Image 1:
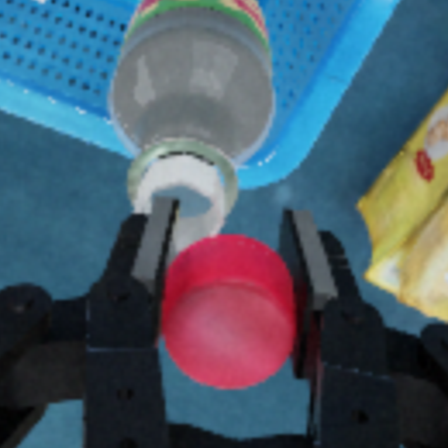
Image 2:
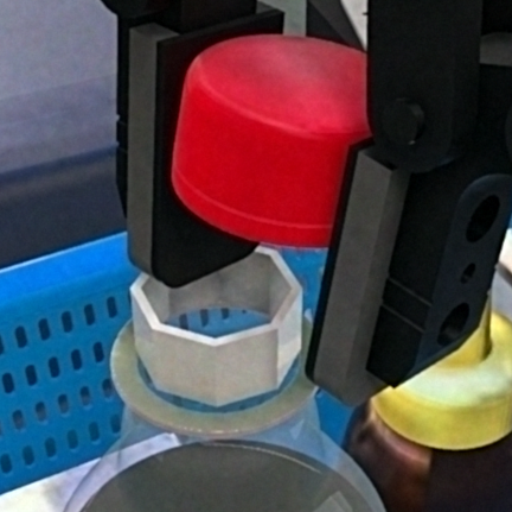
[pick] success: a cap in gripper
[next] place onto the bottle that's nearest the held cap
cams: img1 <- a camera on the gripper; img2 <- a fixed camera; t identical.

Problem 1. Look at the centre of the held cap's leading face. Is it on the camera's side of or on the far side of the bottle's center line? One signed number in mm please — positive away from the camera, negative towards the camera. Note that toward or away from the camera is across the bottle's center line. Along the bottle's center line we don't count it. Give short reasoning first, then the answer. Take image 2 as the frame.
Image 2: leading end at (288, 188), bottle at (217, 288)
Image 1: leading end at (228, 290), bottle at (179, 217)
Let g be the gap along the axis, d the offset away from image 2's camera, and s the offset to the right in image 2
s ≈ 10.2 mm
In image 2 it looks 13.0 mm out along the axis: 0.76 g + 0.64 d - 0.02 s = 13.0
In image 1 it looks 15.4 mm out along the axis: 0.65 g - 0.53 d - 0.55 s = 15.4
Solving: g = 25.0 mm, d = -9.0 mm
Final answer: -9.0
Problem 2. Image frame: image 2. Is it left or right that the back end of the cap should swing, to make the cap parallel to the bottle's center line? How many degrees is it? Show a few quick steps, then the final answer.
Leading end at (288, 188)
10 mm back along its center line: (298, 119)
If it were straight, that would be at (289, 123)
The difference has a component of 8.7 px right
At about 7.86 px/mm, that's 8.7 / 7.86 = 1.1 mm
Its back end leans asin(1.1 / 10) = 6° that way, so its leading end points left
Final answer: 6 degrees left
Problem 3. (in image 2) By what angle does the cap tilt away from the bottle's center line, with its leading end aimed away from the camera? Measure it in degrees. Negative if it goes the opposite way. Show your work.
If it were straight, the cap would be seen about 54° from end-on
It's seen about 62° from end-on
Its back end leans 62 - 54 = 8° away from the camera, so its leading end points towards the camera
Final answer: -8
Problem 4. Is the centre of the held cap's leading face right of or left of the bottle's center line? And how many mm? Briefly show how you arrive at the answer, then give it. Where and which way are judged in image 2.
Leading end at (288, 188), bottle at (217, 288)
Gap along the axis ≈ 25.0 mm
Pushed straight on, it lands at (286, 328)
Its miss has a component of 69.5 px right
Scale that way ≈ 6.85 px/mm
Offset = 69.5 / 6.85 = 10.1 mm
Final answer: 10.1 mm right
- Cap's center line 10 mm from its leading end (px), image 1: (228, 318)
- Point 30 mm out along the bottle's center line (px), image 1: (169, 304)
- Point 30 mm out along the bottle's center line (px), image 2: (211, 116)
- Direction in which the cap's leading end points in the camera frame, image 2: [-0.17, 0.81, 0.57]
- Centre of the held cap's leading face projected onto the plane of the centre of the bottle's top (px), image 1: (228, 220)
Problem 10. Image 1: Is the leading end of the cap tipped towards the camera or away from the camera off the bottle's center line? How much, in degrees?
9 degrees away
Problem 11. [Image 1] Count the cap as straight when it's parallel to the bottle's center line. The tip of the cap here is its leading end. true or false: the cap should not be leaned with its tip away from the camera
true
